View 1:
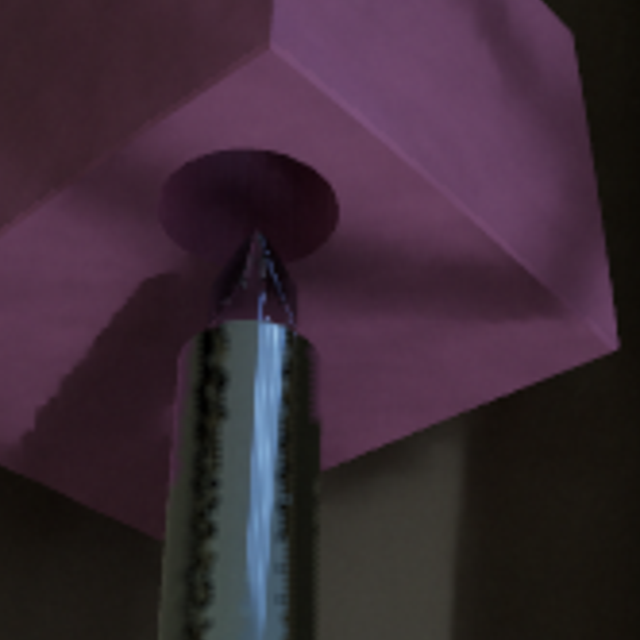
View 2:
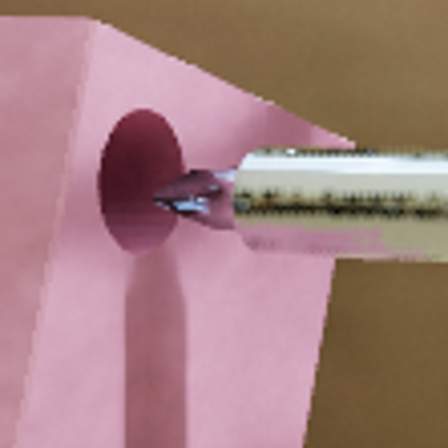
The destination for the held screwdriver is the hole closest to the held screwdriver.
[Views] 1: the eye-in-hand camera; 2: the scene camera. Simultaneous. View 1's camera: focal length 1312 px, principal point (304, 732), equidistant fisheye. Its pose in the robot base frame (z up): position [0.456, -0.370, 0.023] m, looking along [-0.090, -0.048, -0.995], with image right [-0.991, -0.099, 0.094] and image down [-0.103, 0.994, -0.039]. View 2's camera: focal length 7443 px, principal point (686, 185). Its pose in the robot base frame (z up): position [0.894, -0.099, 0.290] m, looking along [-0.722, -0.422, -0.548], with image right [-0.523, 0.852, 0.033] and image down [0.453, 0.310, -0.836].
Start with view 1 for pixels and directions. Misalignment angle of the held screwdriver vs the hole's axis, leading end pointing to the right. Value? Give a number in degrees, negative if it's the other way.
0
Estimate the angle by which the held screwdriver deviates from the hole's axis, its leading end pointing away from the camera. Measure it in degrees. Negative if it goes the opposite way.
+1
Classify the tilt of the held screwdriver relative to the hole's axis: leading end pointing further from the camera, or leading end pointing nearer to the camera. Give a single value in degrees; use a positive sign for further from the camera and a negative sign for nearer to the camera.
+1
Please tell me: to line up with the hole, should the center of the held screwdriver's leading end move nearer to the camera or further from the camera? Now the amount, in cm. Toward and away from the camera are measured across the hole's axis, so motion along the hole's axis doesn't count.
Nearer, 0.21 cm
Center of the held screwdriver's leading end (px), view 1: (257, 234)
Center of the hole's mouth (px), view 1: (247, 211)
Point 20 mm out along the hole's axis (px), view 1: (234, 453)
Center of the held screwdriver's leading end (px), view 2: (155, 198)
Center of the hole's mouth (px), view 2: (141, 181)
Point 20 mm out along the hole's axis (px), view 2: (333, 188)
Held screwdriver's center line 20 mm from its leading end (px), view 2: (346, 202)
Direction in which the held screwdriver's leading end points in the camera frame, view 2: [-0.85, -0.02, 0.53]
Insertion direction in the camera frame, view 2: [-0.85, -0.03, 0.53]
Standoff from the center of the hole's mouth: 0.03 cm
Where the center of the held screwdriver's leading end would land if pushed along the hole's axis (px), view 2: (152, 198)
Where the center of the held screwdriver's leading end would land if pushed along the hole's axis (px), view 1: (257, 231)
